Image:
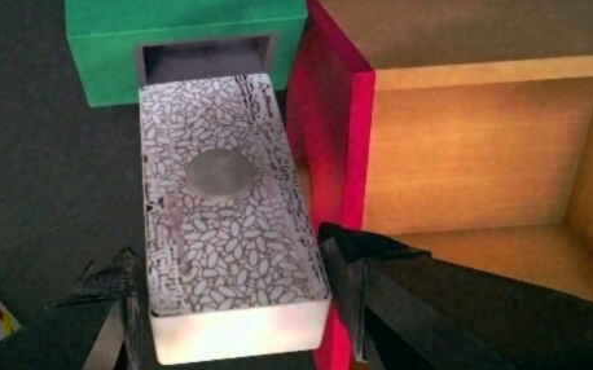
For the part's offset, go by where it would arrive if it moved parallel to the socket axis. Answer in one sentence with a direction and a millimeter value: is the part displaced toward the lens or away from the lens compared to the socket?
It is displaced 3.8 mm toward the lens.
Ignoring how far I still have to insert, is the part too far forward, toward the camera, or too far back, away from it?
It's too far forward.
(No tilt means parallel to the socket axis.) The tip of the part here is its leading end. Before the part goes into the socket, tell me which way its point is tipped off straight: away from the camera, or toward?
Away
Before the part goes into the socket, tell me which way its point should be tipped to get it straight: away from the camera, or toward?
Toward
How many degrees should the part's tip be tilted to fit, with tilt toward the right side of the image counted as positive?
2°
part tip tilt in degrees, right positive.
-2
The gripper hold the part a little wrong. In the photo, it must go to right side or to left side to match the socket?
Right side
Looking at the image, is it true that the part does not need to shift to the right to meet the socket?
No
